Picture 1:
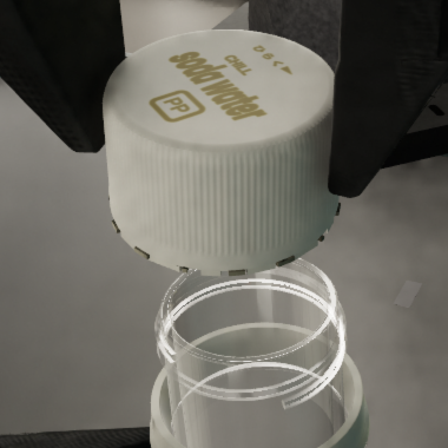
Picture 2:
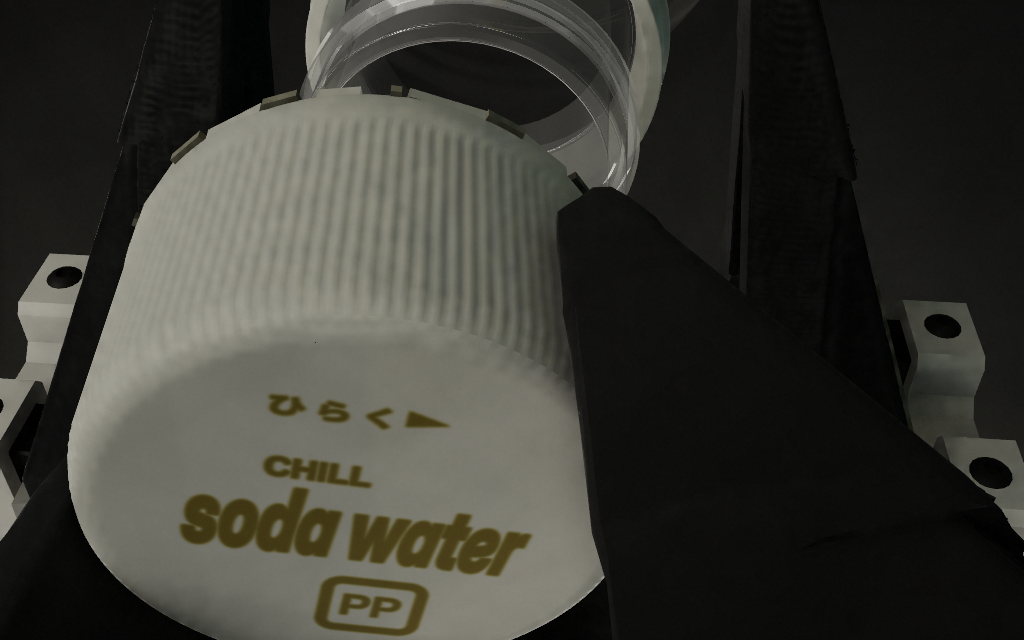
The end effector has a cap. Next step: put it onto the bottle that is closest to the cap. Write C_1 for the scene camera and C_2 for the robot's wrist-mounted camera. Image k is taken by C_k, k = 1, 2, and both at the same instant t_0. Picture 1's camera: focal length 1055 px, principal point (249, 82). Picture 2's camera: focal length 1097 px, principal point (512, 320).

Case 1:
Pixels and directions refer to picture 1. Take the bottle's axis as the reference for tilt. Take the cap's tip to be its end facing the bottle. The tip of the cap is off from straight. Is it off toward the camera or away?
away
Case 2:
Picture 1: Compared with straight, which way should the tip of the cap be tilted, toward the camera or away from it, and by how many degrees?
Toward the camera, 5.9°
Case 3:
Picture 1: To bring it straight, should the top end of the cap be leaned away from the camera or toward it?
Lean it 5.9 degrees away from the camera.
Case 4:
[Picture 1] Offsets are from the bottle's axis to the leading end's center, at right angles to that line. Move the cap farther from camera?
No
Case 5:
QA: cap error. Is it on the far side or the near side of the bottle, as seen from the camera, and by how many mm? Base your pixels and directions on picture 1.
Far side, 3.3 mm
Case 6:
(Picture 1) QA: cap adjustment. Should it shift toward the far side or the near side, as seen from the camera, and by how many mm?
Near side, 3.3 mm
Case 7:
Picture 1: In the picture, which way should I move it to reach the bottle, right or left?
right
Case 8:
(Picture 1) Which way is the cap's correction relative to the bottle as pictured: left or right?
Right
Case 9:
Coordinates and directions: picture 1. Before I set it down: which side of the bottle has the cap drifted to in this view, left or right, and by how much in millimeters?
Left, 1.9 millimeters
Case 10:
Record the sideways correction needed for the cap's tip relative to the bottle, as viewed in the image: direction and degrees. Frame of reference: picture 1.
Right, 3.5°
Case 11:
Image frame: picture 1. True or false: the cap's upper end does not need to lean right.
true
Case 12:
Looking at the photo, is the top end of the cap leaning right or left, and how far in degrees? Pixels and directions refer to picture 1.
Right, 3.5°
